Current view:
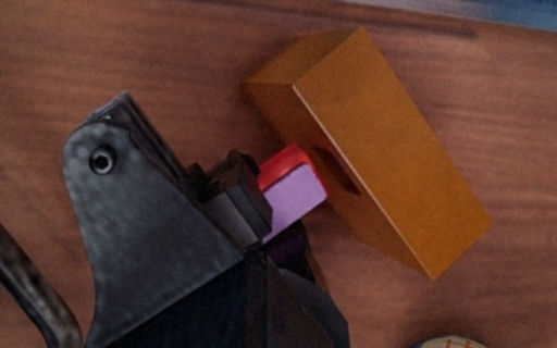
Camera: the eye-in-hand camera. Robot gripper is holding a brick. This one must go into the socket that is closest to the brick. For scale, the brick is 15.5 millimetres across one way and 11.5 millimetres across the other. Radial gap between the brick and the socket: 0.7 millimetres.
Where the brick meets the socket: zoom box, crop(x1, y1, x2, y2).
crop(250, 110, 390, 250)
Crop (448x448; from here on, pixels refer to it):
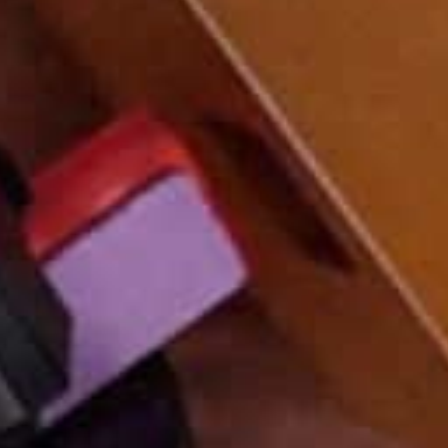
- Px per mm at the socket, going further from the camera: 2.7
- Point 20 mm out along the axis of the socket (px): x=104, y=347
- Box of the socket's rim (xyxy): [195, 112, 367, 280]
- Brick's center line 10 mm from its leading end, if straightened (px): x=118, y=264
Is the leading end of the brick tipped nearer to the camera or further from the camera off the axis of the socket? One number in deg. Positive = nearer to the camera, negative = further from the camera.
4.3
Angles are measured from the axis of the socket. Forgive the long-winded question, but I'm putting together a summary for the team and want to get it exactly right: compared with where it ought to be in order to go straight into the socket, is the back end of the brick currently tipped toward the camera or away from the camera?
Away
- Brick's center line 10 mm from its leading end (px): x=110, y=257
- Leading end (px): x=203, y=190
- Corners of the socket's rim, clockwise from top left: x=195, y=112, x=253, y=126, x=367, y=280, x=302, y=256
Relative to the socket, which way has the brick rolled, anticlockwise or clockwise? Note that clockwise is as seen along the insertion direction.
Clockwise
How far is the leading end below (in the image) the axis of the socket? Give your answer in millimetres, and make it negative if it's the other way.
-4.6
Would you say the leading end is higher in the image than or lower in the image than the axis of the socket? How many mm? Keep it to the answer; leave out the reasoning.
Higher, 4.6 mm
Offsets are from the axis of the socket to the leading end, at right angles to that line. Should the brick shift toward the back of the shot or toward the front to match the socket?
Toward the front
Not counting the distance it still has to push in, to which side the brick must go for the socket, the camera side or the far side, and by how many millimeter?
To the camera side, 5.2 mm.
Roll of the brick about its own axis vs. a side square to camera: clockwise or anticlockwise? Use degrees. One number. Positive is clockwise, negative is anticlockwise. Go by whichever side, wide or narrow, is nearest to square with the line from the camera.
32.7
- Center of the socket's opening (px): x=279, y=194
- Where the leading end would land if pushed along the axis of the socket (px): x=234, y=164
